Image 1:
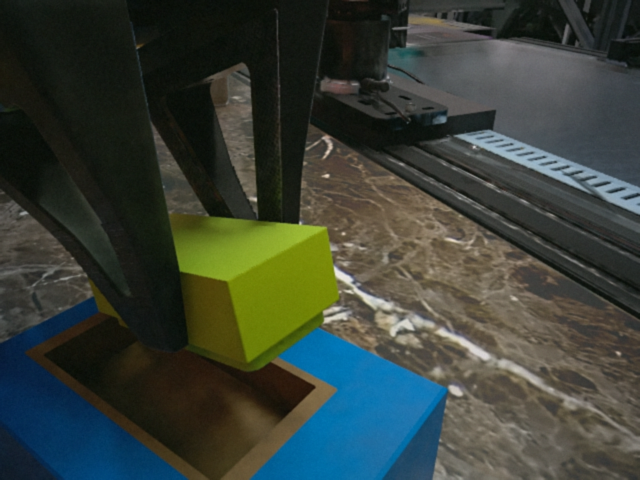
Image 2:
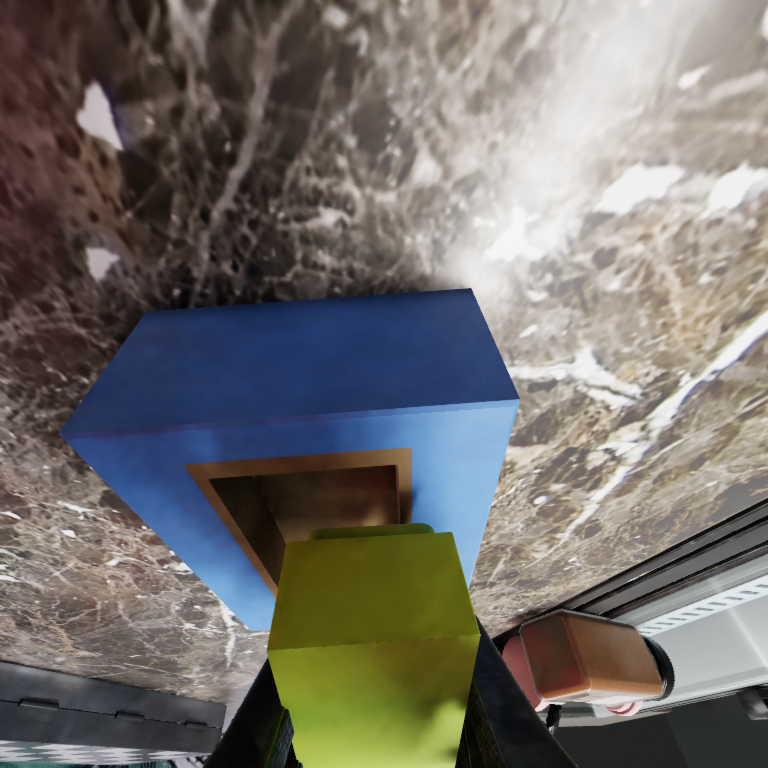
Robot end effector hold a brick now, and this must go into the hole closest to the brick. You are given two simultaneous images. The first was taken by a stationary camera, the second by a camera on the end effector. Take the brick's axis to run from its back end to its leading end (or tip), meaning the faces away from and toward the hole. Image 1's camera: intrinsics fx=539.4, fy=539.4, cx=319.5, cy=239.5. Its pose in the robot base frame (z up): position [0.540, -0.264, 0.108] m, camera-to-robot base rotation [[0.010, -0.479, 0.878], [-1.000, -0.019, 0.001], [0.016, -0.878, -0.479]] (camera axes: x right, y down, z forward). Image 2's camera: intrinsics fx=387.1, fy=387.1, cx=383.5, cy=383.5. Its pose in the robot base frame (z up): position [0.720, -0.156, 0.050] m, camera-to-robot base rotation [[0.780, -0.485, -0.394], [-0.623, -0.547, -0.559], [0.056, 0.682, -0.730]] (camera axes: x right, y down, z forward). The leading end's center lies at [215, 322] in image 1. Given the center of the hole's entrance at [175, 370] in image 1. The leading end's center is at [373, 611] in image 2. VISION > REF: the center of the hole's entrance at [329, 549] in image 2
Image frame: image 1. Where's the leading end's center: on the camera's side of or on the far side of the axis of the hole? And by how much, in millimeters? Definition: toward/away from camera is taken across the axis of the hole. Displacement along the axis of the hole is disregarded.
1.4 mm to the far side
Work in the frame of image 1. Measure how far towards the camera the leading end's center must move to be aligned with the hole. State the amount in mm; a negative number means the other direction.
1.4
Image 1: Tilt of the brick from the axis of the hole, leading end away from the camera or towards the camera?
Towards
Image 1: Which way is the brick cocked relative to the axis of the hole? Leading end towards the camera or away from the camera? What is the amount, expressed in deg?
12.3 degrees towards
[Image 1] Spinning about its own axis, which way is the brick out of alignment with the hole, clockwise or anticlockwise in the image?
It's out clockwise.
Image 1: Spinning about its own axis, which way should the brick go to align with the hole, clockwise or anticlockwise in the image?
It should go anticlockwise.
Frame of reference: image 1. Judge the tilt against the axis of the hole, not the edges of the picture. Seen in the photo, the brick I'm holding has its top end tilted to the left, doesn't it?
Yes
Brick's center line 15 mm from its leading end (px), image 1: [201, 270]
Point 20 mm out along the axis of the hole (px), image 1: [166, 309]
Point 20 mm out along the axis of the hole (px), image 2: [324, 642]
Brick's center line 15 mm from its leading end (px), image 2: [376, 683]
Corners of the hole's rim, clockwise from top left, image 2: [207, 478], [398, 464], [403, 592], [286, 601]
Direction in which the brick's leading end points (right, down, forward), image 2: [-0.06, -0.48, 0.88]
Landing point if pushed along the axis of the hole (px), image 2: [371, 556]
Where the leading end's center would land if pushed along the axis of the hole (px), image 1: [218, 359]
